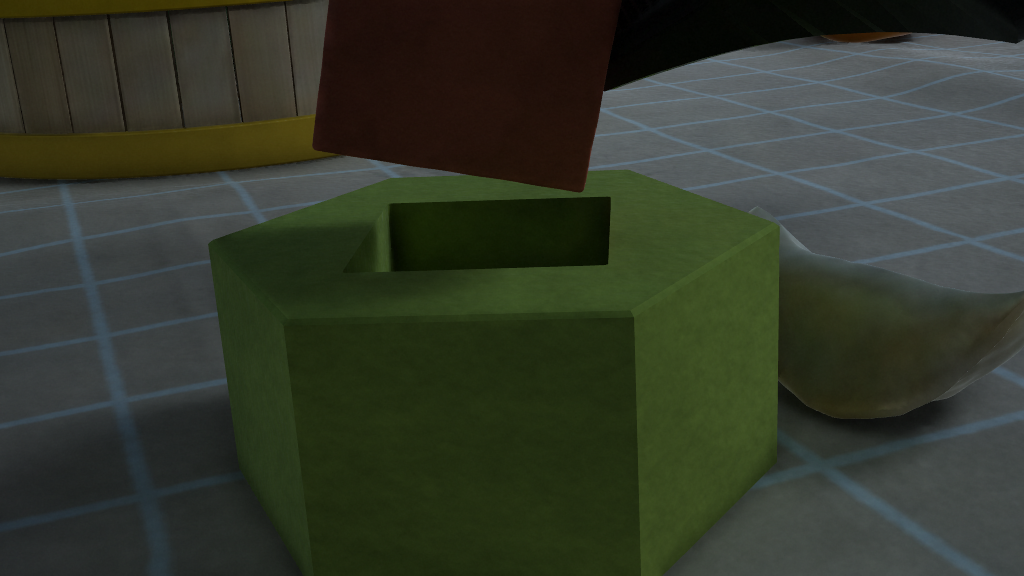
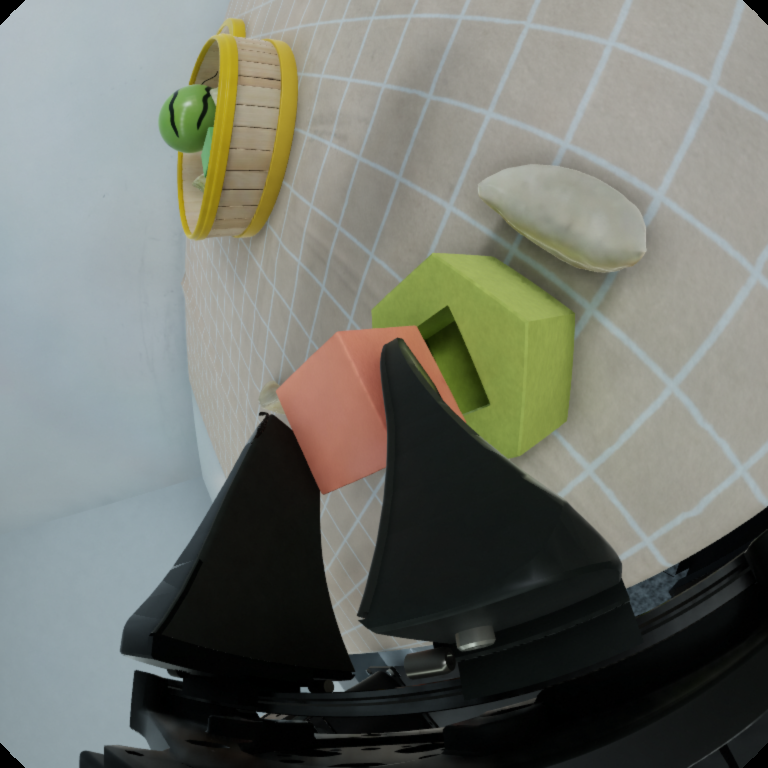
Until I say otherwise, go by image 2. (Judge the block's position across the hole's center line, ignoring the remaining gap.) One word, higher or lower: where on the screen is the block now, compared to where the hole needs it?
lower

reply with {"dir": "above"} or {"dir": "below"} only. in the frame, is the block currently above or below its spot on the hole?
{"dir": "below"}

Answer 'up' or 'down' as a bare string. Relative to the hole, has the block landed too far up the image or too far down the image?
down

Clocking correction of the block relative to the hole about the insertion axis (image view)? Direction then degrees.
CW 5 deg

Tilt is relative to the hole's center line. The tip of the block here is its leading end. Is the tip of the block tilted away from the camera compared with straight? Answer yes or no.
yes

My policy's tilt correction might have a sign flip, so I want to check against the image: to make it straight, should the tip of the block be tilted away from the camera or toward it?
The tip should be tilted toward the camera.

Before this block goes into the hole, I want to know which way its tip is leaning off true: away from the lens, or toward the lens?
Away from the lens

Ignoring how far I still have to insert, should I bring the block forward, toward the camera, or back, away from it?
I should bring it forward.

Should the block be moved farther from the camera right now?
No

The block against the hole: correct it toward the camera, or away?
toward the camera
